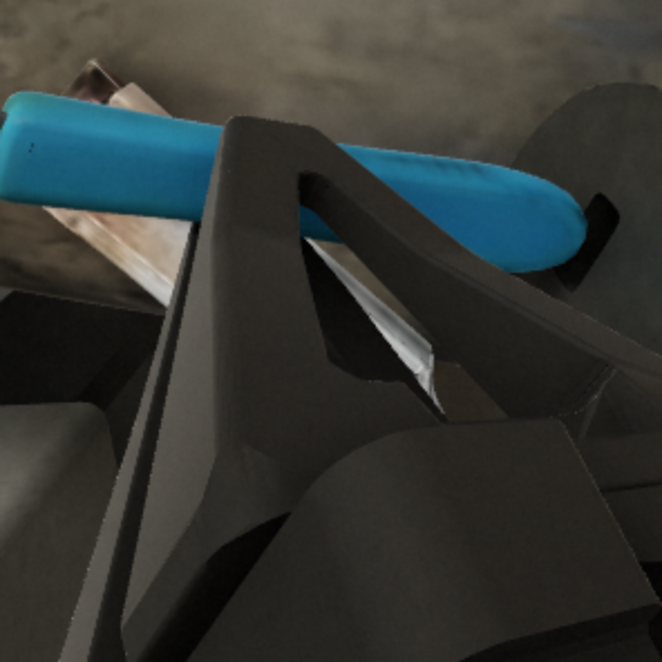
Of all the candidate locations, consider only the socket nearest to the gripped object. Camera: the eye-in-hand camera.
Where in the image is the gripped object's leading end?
(574, 230)
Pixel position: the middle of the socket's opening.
(585, 242)
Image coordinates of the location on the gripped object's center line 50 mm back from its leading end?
(341, 196)
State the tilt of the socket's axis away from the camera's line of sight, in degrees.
48.5 deg
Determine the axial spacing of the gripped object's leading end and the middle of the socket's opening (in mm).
1.8 mm
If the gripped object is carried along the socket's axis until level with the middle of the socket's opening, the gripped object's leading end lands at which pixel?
(581, 233)
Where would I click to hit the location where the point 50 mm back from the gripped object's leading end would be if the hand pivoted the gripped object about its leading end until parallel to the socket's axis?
(344, 163)
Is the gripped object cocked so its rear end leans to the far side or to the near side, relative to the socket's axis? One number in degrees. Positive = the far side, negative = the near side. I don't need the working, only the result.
-2.0
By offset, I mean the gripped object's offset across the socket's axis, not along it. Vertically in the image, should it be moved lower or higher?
Lower
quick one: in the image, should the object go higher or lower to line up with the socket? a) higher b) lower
b
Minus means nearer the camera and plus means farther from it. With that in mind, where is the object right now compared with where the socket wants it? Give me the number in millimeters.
+1.7 mm
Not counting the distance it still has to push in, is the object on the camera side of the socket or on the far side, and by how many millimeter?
On the far side, 1.7 mm.
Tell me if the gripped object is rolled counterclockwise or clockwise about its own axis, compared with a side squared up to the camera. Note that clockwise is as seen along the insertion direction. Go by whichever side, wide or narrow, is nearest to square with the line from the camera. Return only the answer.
clockwise
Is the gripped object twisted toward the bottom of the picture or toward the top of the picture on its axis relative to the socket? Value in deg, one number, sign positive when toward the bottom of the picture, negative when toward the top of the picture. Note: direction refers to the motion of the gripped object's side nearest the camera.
-0.6
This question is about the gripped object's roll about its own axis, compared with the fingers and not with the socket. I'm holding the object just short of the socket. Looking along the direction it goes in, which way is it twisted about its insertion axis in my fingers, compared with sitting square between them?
Counterclockwise
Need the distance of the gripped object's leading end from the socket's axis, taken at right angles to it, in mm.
2.2 mm
